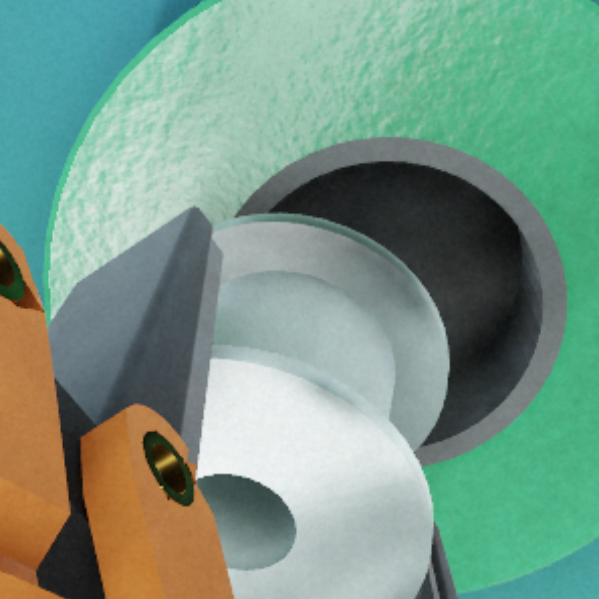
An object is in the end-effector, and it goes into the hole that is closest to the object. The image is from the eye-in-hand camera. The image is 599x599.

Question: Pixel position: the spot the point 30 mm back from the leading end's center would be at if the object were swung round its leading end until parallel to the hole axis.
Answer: (276, 448)
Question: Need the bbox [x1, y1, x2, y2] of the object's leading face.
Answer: [139, 213, 448, 479]
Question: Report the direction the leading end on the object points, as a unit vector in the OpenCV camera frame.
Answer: [0.20, -0.50, 0.84]
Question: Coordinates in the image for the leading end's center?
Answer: (290, 355)
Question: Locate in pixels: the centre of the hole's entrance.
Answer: (384, 313)
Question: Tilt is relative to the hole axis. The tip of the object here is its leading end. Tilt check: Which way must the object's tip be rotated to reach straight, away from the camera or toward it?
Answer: The tip must be rotated 9° away from the camera.
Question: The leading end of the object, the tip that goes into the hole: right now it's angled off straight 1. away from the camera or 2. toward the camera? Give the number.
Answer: 2
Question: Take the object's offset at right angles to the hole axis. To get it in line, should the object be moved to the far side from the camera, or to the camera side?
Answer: To the camera side, 4.0 mm.
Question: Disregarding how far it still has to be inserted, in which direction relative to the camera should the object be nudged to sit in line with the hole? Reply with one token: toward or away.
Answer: toward
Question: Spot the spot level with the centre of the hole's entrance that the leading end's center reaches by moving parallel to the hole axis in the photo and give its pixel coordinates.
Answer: (293, 332)
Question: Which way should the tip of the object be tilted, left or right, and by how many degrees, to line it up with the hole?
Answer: Left, 7 degrees
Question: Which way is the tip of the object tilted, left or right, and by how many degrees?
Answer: Right, 7 degrees
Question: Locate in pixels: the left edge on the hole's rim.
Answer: (229, 306)
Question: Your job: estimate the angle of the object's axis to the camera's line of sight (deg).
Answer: 34 degrees
